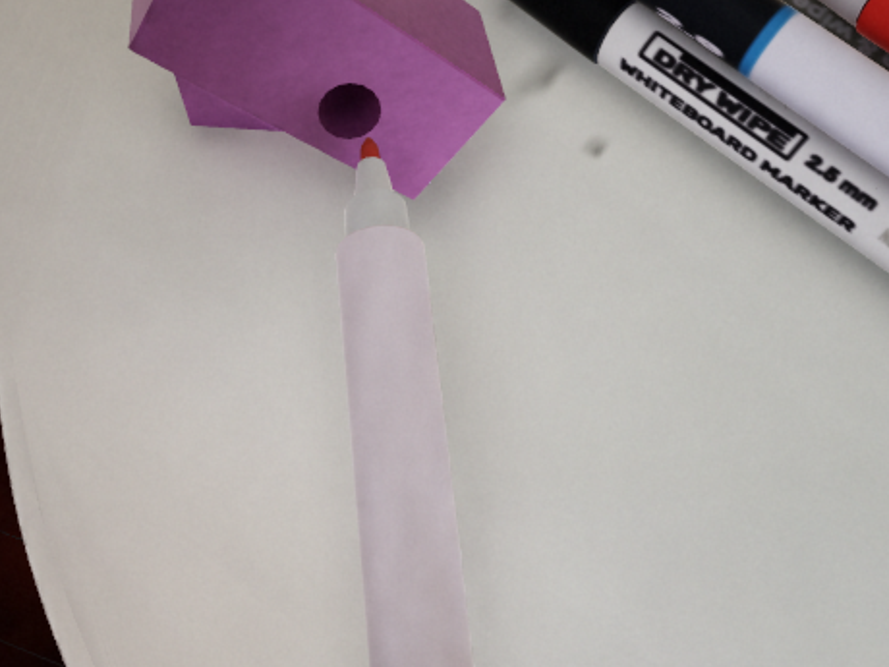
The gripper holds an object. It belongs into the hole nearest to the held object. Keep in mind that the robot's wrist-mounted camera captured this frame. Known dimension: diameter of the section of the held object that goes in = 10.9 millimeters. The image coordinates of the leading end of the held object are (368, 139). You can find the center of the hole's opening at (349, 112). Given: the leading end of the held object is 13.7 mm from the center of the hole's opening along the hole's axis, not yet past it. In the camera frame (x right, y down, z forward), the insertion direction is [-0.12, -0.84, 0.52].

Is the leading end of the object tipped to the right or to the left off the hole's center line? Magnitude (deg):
2° right
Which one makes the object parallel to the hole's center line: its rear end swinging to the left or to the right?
Right
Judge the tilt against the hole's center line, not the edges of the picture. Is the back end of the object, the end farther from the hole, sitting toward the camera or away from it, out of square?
Away from it
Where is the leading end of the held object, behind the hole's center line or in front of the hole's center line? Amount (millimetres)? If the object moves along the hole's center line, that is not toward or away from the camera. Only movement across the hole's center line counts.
3.9 mm in front
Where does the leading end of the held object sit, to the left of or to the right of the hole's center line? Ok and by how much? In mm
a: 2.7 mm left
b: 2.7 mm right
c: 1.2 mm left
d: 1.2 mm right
b
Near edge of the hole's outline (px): (345, 83)
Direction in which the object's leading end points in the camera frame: [-0.09, -0.93, 0.34]
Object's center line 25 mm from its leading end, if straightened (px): (383, 239)
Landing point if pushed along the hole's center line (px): (361, 91)
